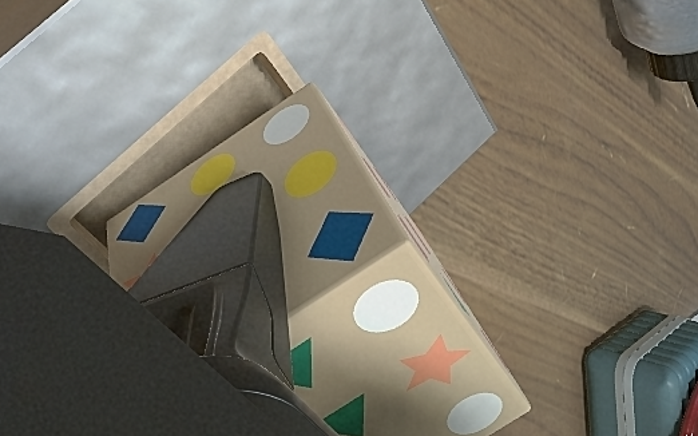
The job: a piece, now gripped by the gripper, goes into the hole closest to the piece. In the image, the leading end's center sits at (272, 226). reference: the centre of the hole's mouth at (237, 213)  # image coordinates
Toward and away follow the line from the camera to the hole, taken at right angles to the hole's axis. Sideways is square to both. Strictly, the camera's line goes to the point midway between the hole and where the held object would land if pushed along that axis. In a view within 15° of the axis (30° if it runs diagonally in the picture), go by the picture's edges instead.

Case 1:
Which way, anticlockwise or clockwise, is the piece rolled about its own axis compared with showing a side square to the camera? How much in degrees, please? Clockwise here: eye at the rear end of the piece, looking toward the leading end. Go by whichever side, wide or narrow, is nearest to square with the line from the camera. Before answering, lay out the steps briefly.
Across its leading end, its midline runs from (177, 289) to (370, 161)
Square to the camera, that would run from (162, 268) to (381, 185)
So it's rolled about 16° anticlockwise
Final answer: 16° anticlockwise
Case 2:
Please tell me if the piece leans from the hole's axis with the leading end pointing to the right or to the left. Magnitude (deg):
15° right
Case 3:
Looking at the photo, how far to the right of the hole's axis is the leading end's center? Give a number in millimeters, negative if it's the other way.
3.9
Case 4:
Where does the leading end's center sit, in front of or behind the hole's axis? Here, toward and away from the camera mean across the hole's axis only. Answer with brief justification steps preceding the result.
Leading end at (272, 226), hole at (237, 213)
Gap along the axis ≈ 8.0 mm
Pushed straight in, it lands at (259, 212)
Its miss has a component of 15.3 px away from the viewer
Scale that way ≈ 3.3 px/mm
Offset = 15.3 / 3.3 = 4.6 mm
Final answer: Behind
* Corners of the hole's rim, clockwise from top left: (66, 222), (261, 49), (376, 205), (215, 358)
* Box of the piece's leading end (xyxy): [103, 78, 420, 348]
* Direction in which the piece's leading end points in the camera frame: [-0.23, -0.48, 0.84]
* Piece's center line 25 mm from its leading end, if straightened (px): (323, 277)
